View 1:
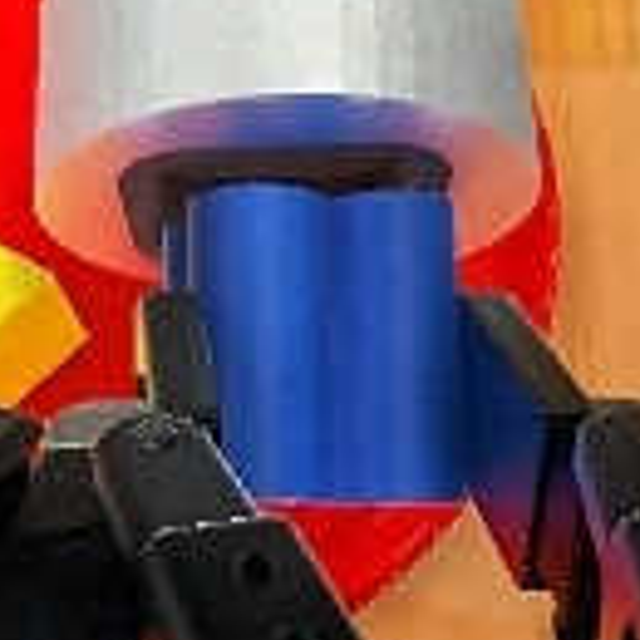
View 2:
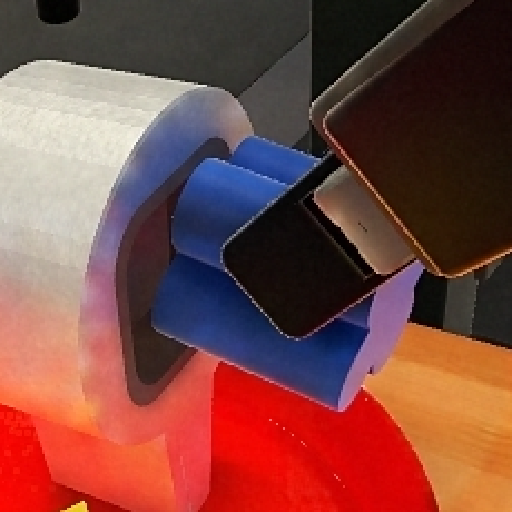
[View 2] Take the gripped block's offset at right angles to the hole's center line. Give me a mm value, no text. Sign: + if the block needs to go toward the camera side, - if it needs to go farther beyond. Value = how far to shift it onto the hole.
-3.7
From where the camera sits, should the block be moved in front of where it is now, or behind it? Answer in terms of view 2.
behind
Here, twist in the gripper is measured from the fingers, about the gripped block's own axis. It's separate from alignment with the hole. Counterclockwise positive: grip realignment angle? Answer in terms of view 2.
+8°
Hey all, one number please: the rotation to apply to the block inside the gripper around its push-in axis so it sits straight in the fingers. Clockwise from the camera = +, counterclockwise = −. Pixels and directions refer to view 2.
-8°
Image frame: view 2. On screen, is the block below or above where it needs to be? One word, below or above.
above
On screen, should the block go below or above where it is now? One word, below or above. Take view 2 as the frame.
below
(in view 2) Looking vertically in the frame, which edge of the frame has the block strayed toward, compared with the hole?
The top edge
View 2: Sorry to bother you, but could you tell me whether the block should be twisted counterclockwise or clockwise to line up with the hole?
Counterclockwise
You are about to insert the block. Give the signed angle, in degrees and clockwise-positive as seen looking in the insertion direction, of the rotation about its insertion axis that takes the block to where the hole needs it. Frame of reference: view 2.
-15°
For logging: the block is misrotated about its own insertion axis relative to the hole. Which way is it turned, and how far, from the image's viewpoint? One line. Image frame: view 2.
clockwise 15 degrees
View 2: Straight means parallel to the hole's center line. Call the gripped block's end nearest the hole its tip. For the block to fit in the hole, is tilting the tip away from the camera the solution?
Yes
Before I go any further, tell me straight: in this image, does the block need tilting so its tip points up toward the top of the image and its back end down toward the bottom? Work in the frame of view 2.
No
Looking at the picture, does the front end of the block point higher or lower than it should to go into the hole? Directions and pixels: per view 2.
higher
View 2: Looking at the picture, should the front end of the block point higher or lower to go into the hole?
lower
